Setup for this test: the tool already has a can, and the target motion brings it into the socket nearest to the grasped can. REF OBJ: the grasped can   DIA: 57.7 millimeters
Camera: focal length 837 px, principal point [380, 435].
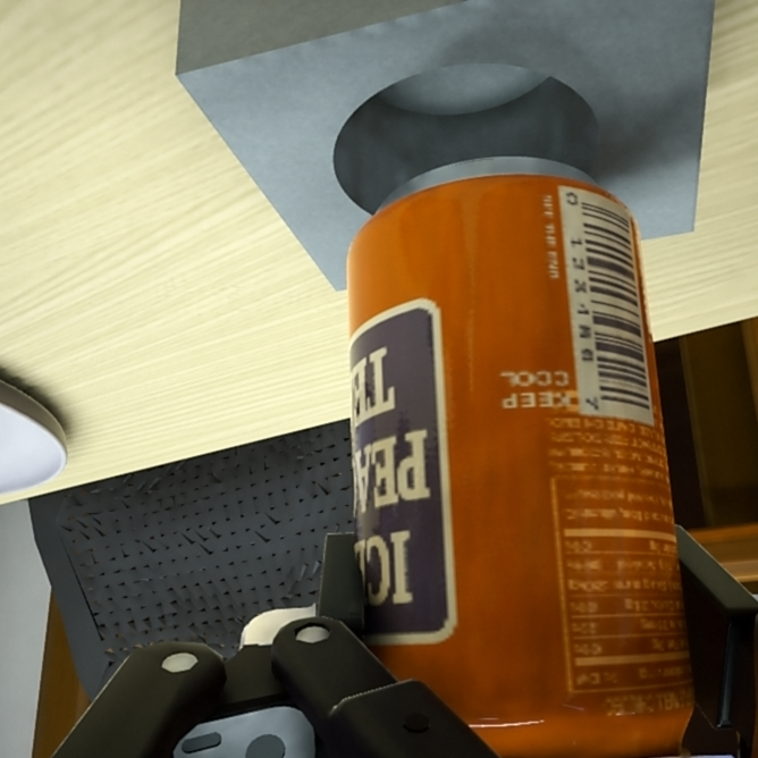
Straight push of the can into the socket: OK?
No. Tilt the can's back end 5 degrees toward the viewer, pivoting on its leading end. Shift the can 4.0 mm to the left and 9.6 mm away from the viewer. Then slide it straight in.

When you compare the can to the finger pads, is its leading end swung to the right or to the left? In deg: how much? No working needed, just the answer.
0 degrees

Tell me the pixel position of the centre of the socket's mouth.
[464, 161]

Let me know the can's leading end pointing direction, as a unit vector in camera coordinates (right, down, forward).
[-0.04, -0.97, 0.23]

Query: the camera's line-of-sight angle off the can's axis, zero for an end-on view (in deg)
63 degrees

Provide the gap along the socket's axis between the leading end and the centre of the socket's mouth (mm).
21.3 mm

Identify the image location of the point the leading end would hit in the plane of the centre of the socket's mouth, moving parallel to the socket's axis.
[481, 130]

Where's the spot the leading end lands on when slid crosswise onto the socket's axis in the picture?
[469, 244]
